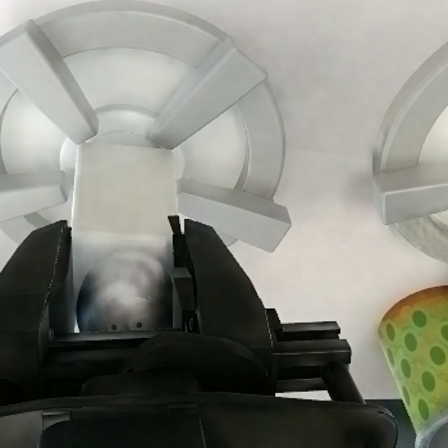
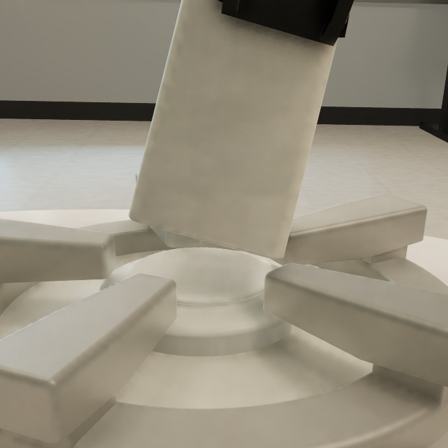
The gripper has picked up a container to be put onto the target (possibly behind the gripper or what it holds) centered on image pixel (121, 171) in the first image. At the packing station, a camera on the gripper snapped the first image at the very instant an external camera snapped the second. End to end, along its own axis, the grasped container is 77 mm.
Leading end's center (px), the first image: (121, 188)
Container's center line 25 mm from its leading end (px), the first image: (121, 224)
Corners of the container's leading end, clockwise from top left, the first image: (78, 140), (174, 149), (162, 233), (70, 227)
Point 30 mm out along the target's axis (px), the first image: (117, 224)
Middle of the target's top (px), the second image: (201, 271)
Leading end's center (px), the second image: (214, 215)
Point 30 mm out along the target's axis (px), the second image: (202, 150)
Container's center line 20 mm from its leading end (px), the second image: (235, 134)
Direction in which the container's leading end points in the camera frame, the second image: [-0.23, 0.88, 0.42]
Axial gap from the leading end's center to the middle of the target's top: 14.6 mm
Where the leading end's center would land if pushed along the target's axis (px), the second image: (213, 272)
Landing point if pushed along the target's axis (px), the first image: (123, 164)
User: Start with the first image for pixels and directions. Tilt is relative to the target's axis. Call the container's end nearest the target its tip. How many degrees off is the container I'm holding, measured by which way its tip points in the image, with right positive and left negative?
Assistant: -2°
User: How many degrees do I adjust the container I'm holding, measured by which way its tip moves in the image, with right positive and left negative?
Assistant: 2°
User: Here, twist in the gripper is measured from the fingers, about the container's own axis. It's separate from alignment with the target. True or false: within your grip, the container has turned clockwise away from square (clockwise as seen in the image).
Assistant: True
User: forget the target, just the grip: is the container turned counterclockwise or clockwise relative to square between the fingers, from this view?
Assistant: clockwise
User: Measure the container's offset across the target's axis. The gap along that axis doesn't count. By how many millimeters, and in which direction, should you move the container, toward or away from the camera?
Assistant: 3.2 mm away from the camera
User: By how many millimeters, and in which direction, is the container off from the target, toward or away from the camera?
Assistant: 3.2 mm toward the camera
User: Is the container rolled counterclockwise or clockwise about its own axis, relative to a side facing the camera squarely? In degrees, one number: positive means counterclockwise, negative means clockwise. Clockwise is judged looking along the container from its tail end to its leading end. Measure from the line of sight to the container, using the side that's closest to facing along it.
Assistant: -6
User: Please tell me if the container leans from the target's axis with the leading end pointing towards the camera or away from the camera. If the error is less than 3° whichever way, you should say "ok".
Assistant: Away
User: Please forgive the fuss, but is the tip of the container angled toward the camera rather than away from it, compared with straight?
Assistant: No
